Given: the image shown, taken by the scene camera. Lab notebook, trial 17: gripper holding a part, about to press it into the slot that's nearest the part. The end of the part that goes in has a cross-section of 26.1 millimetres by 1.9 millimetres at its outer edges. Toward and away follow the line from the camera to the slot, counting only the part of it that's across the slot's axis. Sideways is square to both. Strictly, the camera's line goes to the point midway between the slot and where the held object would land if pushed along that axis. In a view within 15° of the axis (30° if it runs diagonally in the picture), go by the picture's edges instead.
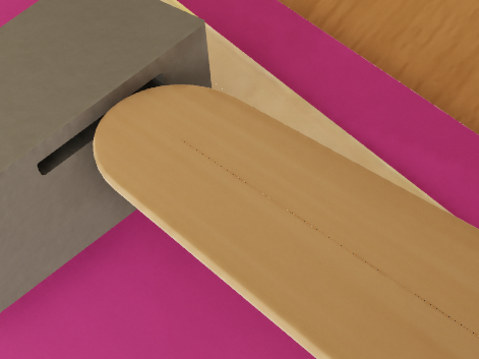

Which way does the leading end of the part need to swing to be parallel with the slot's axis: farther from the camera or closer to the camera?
Farther
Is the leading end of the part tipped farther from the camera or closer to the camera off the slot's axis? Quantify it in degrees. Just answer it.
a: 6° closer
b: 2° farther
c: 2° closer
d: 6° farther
a
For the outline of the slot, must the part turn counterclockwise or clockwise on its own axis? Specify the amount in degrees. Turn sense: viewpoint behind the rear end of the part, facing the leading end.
Counterclockwise, 10°
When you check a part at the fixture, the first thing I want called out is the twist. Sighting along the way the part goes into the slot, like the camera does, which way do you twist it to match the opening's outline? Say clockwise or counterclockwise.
counterclockwise
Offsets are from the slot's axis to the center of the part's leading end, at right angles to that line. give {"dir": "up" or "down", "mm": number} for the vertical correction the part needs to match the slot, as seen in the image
{"dir": "down", "mm": 4.7}
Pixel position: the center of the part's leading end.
(121, 103)
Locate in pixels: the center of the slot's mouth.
(102, 124)
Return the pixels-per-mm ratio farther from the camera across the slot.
3.7
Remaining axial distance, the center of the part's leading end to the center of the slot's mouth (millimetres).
1.3 mm
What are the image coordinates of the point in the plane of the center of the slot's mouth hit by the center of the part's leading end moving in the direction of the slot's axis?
(116, 99)
